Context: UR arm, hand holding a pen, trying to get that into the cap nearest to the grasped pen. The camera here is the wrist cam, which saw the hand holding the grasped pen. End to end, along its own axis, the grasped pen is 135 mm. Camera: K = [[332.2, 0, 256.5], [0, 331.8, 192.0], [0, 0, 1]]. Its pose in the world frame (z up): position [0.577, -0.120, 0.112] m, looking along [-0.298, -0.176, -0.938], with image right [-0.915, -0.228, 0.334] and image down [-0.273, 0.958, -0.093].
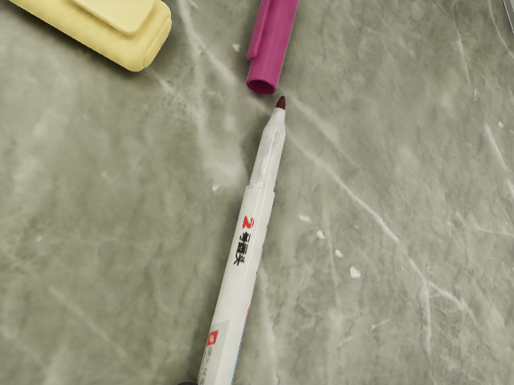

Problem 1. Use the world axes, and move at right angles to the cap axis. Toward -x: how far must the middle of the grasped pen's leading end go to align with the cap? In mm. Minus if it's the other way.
-9
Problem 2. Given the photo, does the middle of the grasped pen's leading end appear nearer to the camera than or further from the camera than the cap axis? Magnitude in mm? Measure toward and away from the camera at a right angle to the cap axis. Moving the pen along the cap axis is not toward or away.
2 mm further
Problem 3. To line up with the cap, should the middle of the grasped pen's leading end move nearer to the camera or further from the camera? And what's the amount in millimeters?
2 mm nearer
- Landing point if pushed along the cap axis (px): [283, 95]
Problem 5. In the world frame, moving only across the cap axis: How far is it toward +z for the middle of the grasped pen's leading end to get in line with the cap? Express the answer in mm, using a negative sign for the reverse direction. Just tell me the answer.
-1
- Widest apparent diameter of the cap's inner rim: 27 px
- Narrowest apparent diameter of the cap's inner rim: 13 px
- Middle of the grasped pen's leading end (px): [283, 96]
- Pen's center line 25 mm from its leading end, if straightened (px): [267, 162]
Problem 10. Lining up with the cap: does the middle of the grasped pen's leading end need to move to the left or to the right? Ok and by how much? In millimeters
8 mm left
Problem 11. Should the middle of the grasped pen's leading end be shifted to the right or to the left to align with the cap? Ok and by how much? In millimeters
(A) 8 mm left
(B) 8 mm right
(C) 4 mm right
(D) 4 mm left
A
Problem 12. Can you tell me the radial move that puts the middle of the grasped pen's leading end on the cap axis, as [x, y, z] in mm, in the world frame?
[8.5, 0.0, -0.7]
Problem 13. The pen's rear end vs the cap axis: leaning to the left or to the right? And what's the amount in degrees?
0°
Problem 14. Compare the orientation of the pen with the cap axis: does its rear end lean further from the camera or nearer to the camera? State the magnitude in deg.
1° nearer
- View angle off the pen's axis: 63°
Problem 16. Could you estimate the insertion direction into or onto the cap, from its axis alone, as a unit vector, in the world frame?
[0.00, -1.00, 0.00]
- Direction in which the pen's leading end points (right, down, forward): [0.23, -0.96, 0.18]
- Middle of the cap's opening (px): [260, 87]
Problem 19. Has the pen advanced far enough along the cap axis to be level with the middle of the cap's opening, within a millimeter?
Yes
